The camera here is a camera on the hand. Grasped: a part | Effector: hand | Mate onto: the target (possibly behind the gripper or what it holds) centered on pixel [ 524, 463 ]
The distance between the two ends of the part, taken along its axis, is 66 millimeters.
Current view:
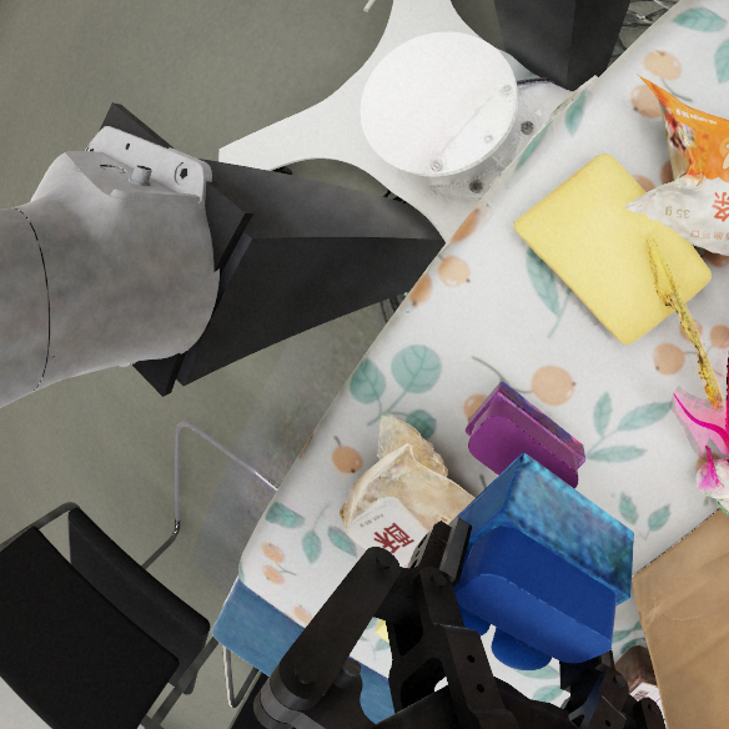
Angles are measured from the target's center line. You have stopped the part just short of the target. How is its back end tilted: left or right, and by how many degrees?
Left, 8.4°

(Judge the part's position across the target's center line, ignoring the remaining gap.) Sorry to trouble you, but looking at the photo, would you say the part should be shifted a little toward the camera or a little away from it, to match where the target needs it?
toward

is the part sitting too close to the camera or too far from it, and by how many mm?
too far from the camera, 16.0 mm

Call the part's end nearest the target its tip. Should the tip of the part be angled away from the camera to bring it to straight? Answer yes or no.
yes

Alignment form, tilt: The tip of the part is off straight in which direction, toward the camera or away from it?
The tip is off straight by 12.5° toward the camera.

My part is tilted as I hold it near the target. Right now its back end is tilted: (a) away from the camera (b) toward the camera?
a

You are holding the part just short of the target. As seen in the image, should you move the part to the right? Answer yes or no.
No

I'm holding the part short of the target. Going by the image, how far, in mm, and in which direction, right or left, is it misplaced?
8.6 mm, right
